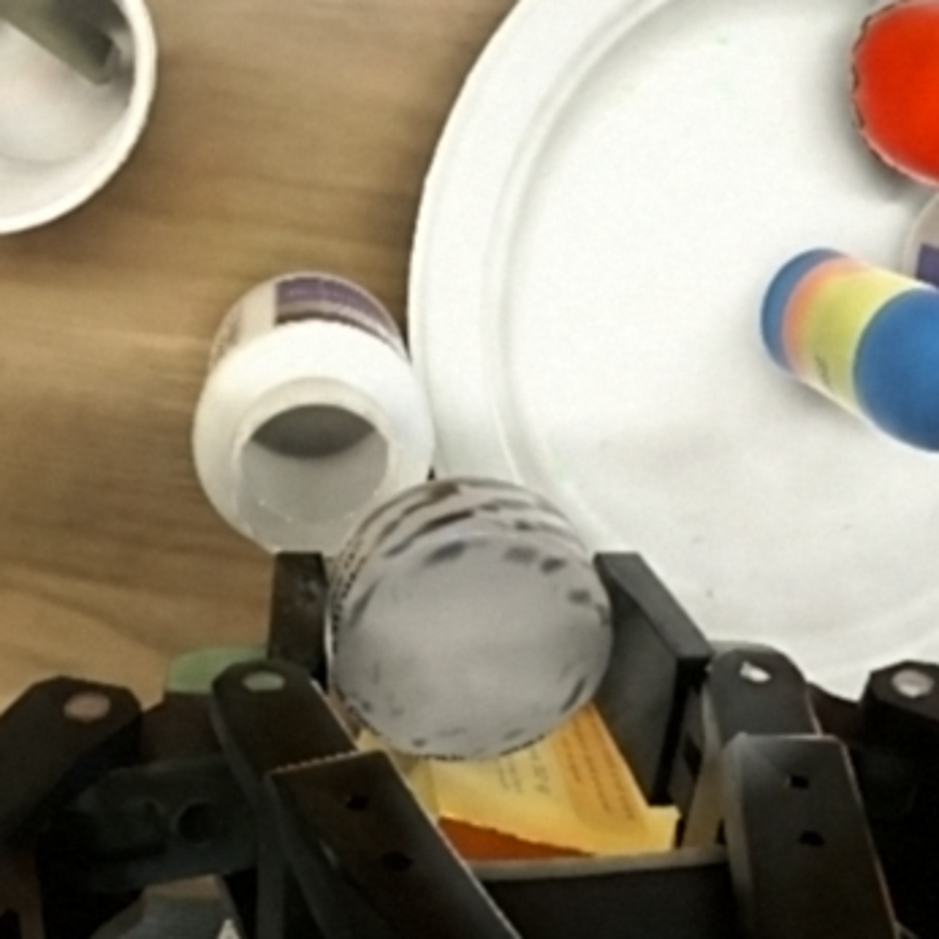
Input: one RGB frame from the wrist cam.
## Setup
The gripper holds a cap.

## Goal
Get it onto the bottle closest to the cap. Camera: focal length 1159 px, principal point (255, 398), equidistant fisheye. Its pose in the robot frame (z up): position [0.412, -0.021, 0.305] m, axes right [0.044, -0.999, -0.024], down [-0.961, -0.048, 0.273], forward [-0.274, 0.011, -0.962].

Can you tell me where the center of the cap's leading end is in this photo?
(457, 588)

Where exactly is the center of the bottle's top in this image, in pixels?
(316, 482)

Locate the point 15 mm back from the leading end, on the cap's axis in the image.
(471, 646)

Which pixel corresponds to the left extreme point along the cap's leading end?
(328, 613)

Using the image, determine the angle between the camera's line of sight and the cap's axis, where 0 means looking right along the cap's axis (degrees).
32.4°

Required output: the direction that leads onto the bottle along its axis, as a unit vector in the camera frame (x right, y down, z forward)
[0.02, -0.27, 0.96]

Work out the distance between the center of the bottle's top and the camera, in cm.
20.0 cm

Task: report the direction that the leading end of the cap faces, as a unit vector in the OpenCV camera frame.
[0.03, -0.37, 0.93]

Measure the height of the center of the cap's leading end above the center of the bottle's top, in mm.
36 mm

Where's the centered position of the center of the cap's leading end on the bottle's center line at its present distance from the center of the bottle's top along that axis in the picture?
(323, 567)

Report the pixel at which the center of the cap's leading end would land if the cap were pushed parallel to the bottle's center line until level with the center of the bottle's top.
(429, 501)

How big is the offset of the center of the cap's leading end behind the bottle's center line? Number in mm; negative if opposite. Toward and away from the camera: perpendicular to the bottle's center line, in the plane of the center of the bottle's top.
8

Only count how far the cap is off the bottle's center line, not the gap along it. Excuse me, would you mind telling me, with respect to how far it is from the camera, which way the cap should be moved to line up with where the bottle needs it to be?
Nearer the camera

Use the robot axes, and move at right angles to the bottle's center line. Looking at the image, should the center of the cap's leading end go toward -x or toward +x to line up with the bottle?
+x

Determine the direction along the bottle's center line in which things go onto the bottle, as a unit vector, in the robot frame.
[0.00, 0.00, -1.00]

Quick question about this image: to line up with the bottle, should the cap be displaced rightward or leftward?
It should be displaced leftward.

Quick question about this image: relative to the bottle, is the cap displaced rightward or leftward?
It's displaced rightward.

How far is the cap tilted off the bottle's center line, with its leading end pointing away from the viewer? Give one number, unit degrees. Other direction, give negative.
-5.9

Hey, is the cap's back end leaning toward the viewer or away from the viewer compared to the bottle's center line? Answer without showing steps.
Away

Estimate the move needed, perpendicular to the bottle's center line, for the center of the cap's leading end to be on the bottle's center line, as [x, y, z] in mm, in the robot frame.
[2.7, 19.9, 0.0]

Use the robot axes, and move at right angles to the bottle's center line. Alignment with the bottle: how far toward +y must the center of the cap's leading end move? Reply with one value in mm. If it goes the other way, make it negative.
20

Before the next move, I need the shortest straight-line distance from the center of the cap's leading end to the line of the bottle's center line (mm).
20 mm
